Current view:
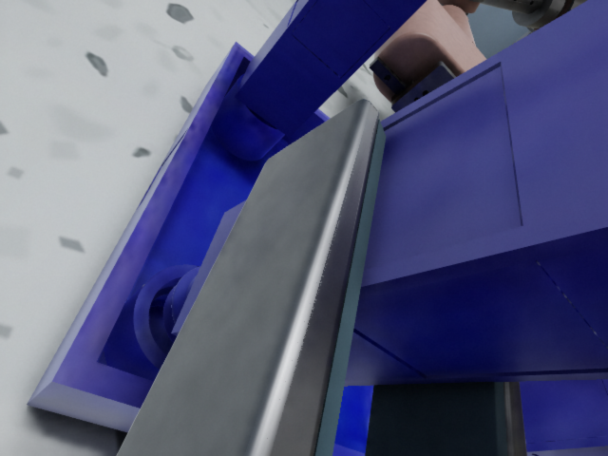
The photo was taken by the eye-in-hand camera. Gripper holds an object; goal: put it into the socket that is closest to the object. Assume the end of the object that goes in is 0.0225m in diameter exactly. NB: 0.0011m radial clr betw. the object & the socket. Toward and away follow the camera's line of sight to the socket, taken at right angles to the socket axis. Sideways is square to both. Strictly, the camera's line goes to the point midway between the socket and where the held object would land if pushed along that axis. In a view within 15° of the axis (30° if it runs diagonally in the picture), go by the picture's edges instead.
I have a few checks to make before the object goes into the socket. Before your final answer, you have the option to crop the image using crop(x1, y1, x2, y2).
crop(80, 50, 420, 390)
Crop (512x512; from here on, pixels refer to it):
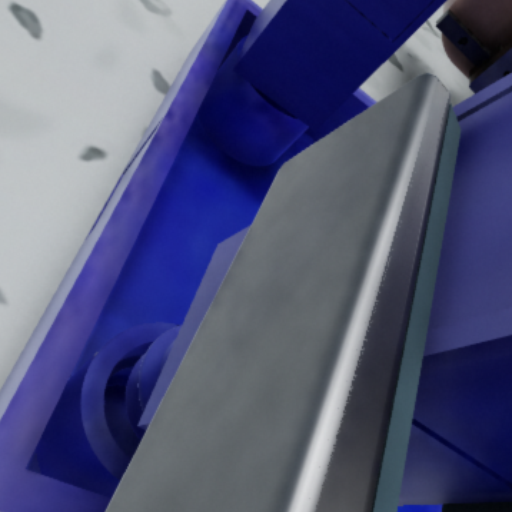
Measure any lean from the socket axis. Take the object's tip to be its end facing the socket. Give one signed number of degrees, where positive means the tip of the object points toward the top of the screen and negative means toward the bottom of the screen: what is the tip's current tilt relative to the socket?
9
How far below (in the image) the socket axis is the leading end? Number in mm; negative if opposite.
-0.2
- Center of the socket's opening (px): (172, 404)
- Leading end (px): (178, 398)
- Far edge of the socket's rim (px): (219, 372)
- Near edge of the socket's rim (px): (114, 442)
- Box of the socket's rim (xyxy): [103, 340, 231, 474]
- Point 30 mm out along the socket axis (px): (260, 345)
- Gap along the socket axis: 3.2 mm
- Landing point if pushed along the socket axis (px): (170, 403)
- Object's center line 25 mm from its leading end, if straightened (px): (251, 349)
